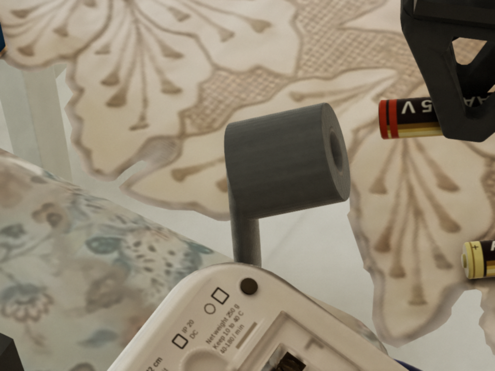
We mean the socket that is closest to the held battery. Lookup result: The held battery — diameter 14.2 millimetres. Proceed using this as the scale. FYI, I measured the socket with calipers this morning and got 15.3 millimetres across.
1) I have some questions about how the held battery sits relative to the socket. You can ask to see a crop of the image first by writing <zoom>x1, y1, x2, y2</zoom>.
<zoom>280, 10, 460, 190</zoom>
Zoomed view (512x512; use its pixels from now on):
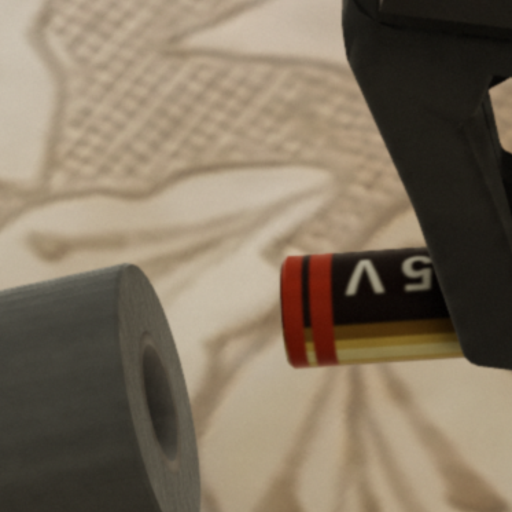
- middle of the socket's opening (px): (160, 402)
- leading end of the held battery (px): (284, 313)
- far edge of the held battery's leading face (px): (290, 311)
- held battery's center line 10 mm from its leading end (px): (364, 307)
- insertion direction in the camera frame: [-0.94, 0.20, 0.26]
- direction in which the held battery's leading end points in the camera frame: [-0.98, 0.06, 0.18]

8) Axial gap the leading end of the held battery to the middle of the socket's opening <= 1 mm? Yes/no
no
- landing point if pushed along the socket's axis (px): (137, 344)

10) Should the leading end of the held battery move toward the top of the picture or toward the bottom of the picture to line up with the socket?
down

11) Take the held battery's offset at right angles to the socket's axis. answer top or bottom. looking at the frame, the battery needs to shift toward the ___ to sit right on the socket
bottom

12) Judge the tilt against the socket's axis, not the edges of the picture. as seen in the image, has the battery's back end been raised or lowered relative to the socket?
it's been lowered.

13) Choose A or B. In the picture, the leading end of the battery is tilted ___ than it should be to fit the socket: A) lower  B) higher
B

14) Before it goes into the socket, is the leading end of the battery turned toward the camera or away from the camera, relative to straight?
toward

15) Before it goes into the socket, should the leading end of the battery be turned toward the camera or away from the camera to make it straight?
away

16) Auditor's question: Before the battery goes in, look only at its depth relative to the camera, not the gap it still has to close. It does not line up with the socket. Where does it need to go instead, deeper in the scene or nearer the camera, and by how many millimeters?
Deeper in the scene, 6.5 mm

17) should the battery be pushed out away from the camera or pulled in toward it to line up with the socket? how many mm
pushed out away from the camera, 6.5 mm
